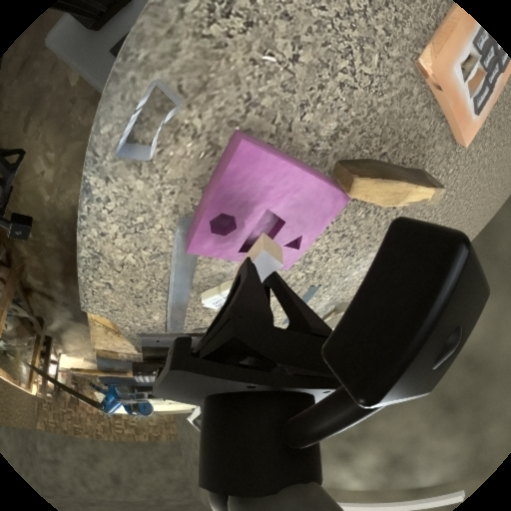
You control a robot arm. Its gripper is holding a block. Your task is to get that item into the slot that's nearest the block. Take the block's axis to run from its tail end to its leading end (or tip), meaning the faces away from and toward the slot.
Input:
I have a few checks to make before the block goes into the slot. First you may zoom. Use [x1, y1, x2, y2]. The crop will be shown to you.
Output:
[160, 150, 290, 280]
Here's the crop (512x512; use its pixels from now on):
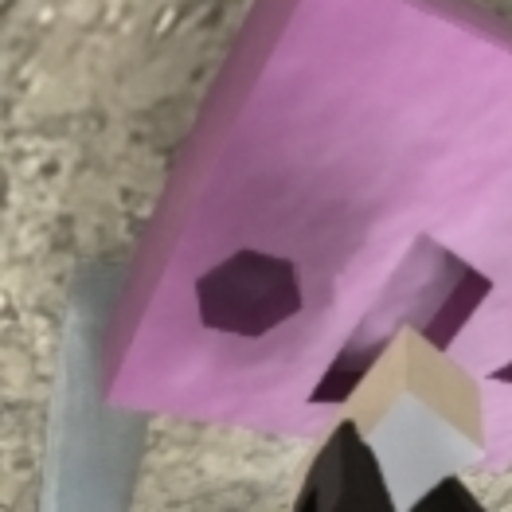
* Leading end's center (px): (388, 422)
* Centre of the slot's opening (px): (404, 334)
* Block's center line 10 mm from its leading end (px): (387, 459)
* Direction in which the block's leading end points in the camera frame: [0.02, -0.71, 0.70]
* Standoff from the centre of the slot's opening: 22.3 mm
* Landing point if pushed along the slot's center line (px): (362, 347)
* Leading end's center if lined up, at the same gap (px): (434, 409)
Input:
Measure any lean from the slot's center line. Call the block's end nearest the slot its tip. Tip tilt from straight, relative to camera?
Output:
8° away from the camera.
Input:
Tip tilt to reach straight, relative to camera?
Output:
8° toward the camera.
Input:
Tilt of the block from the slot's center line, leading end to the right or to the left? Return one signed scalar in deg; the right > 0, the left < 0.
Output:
14
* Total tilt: 16 degrees
